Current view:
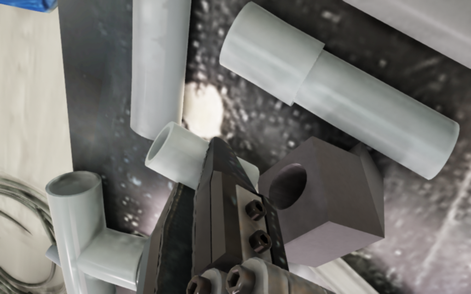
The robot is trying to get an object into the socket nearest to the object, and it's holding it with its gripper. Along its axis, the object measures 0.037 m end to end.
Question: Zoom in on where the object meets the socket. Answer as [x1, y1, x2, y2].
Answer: [90, 34, 350, 294]
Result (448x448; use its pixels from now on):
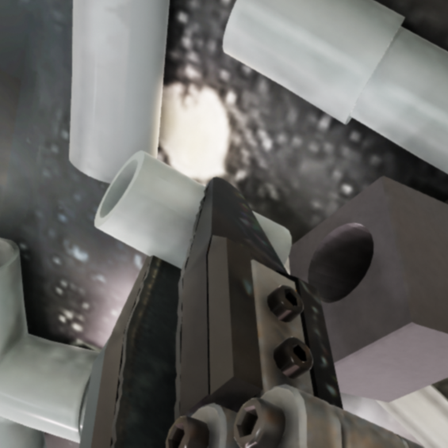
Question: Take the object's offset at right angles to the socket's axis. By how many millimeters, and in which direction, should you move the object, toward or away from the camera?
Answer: 2.5 mm toward the camera
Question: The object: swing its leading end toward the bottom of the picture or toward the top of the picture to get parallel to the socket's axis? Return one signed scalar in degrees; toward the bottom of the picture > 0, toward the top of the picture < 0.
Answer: -8.7
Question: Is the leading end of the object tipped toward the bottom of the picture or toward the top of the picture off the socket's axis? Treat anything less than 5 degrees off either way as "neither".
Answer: Down
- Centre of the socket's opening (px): (338, 262)
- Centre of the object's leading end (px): (260, 261)
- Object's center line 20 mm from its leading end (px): (187, 223)
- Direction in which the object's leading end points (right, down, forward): [0.78, 0.45, 0.44]
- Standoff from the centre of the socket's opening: 19.3 mm
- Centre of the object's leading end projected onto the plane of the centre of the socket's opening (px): (325, 282)
